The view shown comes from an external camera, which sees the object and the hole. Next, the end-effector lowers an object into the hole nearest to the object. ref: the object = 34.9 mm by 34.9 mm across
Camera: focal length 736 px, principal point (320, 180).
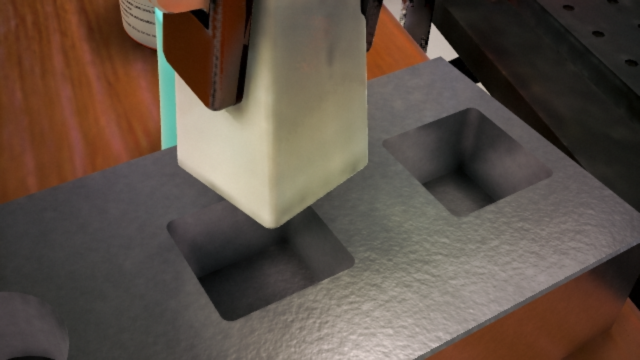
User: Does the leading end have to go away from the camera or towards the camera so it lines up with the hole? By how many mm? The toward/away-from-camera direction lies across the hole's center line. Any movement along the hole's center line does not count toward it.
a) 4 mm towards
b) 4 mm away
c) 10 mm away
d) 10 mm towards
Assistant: d
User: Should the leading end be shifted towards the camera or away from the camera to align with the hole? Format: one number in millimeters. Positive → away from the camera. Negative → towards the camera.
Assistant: -10
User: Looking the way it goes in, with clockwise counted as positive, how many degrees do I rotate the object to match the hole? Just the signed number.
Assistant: +15.3
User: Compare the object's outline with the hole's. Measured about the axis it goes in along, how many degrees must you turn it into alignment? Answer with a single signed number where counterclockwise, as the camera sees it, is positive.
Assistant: -15.3 degrees
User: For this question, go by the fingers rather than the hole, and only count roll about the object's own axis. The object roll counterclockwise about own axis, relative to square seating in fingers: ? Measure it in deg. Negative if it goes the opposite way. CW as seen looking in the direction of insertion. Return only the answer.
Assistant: +8.2
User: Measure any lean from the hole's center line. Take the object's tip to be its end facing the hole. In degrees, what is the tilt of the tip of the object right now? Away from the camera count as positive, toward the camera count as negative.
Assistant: -2.0°
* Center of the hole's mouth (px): (259, 243)
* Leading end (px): (273, 164)
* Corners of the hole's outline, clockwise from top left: (163, 223), (286, 176), (359, 264), (225, 324)
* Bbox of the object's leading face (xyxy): [174, 107, 371, 234]
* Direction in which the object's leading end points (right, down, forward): [-0.02, 0.76, 0.65]
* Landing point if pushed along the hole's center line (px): (273, 215)
